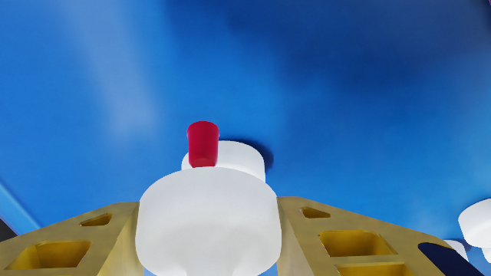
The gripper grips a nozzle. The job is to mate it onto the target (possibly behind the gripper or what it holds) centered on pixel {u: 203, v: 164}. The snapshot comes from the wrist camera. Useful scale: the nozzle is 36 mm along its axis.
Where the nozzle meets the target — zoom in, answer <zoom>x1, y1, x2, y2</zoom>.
<zoom>80, 76, 280, 276</zoom>
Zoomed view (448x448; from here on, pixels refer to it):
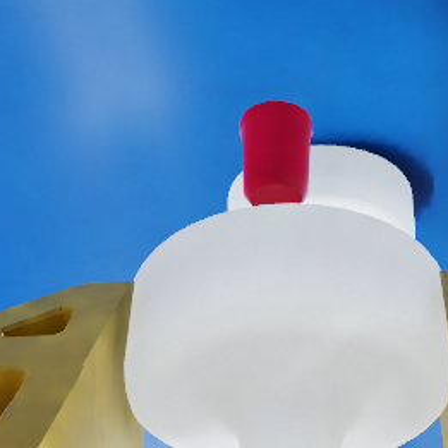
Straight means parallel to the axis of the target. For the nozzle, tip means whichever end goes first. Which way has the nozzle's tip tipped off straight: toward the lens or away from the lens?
Away from the lens, by 6°.
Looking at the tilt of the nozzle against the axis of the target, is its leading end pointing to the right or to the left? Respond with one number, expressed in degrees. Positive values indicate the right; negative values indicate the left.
0
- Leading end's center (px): (290, 302)
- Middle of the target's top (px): (275, 199)
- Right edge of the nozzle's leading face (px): (445, 300)
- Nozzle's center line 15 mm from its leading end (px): (291, 435)
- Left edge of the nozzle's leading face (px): (131, 304)
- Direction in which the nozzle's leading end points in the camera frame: [-0.05, -0.73, 0.68]
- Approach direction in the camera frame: [-0.05, -0.79, 0.60]
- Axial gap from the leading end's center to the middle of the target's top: 12.6 mm
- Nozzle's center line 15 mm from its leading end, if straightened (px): (291, 442)
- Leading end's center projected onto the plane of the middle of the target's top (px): (290, 201)
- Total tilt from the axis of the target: 6°
